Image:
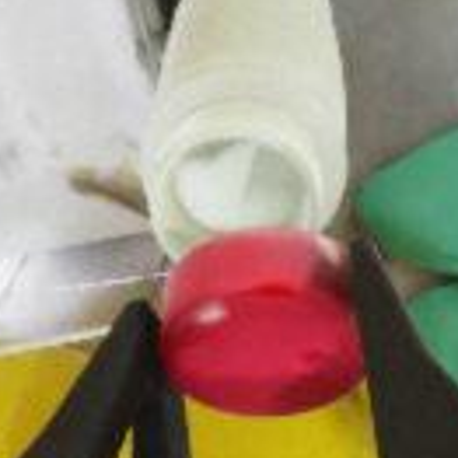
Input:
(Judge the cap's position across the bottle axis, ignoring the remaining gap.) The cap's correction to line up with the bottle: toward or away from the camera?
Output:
Toward

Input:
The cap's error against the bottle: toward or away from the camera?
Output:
Away

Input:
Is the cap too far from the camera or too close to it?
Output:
Too far from the camera, by 13.5 mm.

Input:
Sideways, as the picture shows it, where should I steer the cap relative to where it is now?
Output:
Further left

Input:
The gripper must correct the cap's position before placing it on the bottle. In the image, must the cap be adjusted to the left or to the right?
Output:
To the left

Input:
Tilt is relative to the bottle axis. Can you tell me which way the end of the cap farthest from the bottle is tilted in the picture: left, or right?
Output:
Right

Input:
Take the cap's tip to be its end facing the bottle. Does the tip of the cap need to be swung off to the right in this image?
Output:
Yes.

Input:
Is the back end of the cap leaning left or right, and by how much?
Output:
Right, 6°

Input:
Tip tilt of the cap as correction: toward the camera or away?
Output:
As correction, the tip should be tilted 16° away from the camera.

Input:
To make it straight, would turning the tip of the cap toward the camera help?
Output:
No
